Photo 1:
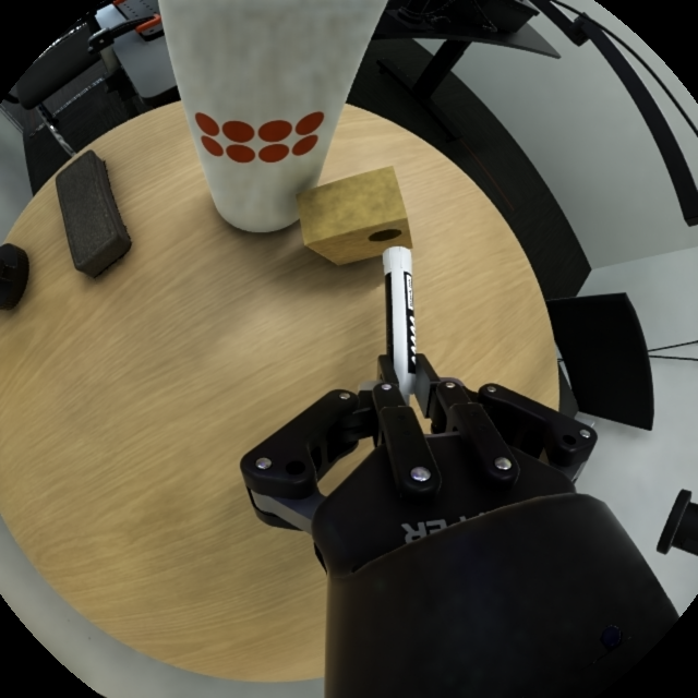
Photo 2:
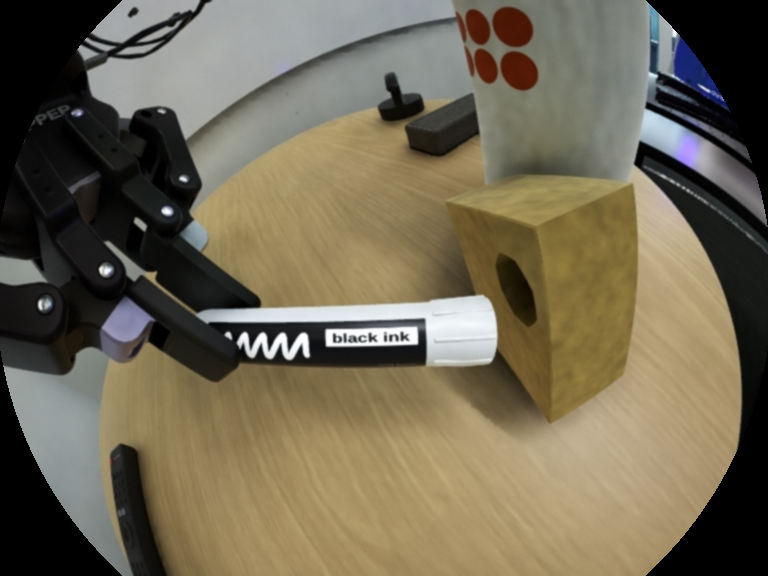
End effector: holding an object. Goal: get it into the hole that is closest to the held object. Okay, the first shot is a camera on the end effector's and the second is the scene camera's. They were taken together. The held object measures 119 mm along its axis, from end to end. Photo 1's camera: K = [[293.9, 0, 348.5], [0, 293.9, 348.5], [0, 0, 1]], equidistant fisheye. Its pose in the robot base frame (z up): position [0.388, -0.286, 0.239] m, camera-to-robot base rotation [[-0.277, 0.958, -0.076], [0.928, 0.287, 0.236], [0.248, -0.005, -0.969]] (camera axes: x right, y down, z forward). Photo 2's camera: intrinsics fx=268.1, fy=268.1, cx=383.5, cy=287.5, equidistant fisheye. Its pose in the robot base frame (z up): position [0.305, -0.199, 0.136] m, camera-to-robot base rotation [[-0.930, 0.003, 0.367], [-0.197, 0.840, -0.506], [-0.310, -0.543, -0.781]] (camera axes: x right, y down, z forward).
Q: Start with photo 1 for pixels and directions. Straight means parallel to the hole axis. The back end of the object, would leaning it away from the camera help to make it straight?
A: Yes
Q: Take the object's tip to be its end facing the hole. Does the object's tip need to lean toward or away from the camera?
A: It needs to lean toward the camera.
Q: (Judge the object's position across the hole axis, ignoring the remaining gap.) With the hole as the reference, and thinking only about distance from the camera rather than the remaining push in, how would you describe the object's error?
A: Further from the camera than the target
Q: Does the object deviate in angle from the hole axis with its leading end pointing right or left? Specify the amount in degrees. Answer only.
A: right, 8°
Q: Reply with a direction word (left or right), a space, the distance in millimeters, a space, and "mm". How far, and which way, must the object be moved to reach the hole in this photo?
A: left 5.1 mm
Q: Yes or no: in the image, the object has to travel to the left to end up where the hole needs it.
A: Yes
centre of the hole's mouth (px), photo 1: (384, 235)
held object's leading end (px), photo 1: (396, 254)
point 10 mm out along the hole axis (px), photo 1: (388, 249)
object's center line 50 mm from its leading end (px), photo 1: (400, 324)
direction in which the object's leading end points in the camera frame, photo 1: [0.02, -0.97, 0.25]
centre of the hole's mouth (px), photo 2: (514, 290)
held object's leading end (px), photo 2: (486, 330)
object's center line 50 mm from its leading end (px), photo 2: (310, 337)
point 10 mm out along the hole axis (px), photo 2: (485, 304)
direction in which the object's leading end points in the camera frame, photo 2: [1.00, -0.04, -0.07]
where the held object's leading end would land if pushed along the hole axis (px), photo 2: (525, 311)
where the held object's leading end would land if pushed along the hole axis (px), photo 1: (392, 236)
